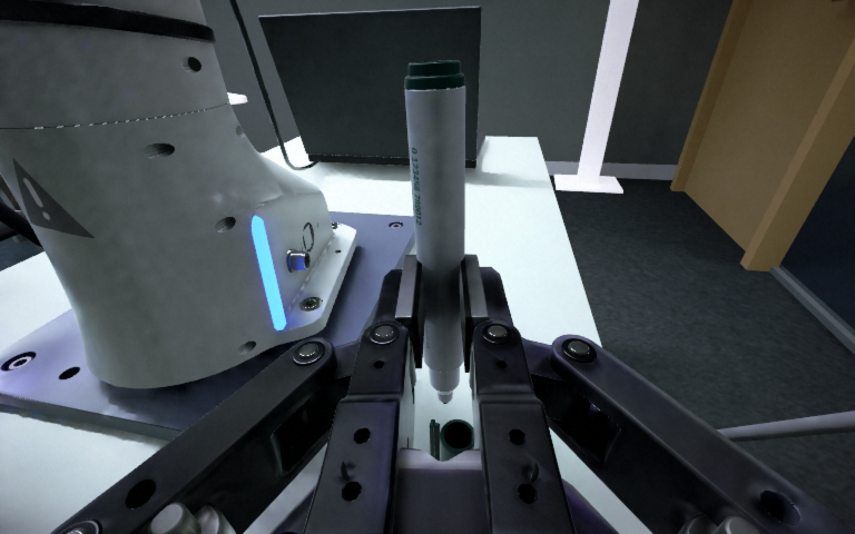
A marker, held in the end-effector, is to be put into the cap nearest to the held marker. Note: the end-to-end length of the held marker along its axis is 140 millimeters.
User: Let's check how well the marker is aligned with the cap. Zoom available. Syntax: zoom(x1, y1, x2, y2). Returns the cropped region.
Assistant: zoom(390, 340, 520, 470)
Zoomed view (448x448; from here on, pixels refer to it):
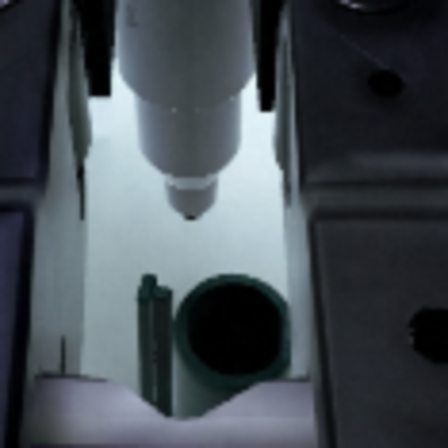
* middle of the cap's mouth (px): (235, 328)
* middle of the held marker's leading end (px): (191, 214)
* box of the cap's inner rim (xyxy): [185, 283, 285, 376]
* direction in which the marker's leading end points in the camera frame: [0.05, 0.85, 0.52]
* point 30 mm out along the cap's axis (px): (238, 187)

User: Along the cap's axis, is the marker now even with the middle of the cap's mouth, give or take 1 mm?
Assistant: no
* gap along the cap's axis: 16 mm
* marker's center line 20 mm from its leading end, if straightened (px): (190, 113)
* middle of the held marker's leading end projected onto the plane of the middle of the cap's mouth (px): (192, 287)

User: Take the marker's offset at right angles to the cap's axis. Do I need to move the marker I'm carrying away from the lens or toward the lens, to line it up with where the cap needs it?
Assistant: I need to move it toward the lens.

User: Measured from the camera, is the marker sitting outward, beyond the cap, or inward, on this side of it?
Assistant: Outward
